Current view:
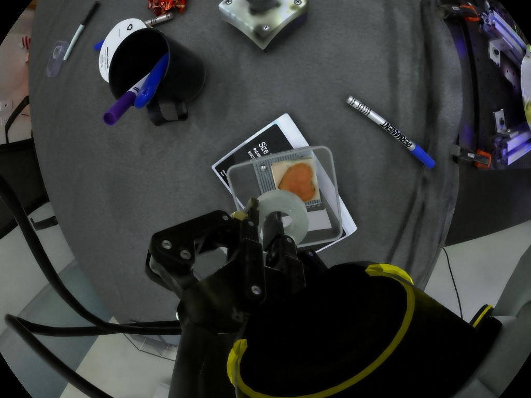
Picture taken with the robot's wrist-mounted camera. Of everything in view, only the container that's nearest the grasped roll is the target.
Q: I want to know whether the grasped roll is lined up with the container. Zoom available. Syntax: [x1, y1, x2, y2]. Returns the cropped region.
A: [160, 90, 400, 330]
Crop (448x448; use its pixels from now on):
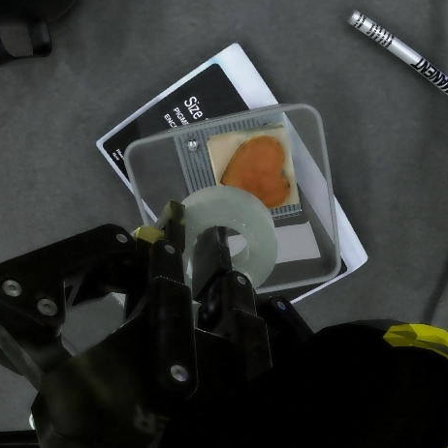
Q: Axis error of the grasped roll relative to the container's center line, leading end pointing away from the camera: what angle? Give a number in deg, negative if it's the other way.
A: 1
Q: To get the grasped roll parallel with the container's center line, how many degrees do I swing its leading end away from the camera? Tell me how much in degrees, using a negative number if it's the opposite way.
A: -1
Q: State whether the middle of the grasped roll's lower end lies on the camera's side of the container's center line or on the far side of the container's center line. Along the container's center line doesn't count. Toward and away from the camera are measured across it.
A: Far side
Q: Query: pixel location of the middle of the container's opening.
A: [238, 216]
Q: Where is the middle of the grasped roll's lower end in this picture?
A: [222, 234]
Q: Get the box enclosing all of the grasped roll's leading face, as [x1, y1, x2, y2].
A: [170, 185, 274, 279]
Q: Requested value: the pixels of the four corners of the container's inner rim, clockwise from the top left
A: [123, 148], [315, 105], [338, 276], [174, 304]
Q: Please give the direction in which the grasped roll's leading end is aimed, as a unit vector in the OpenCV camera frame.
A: [0.10, -0.37, 0.92]
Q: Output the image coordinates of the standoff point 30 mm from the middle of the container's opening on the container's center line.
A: [237, 243]
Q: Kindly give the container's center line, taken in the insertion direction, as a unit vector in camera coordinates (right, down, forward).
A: [0.10, -0.38, 0.92]
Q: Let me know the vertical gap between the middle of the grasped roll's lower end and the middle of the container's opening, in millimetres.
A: 2.7 mm
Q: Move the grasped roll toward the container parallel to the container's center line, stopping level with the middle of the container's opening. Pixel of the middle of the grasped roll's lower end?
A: [222, 232]
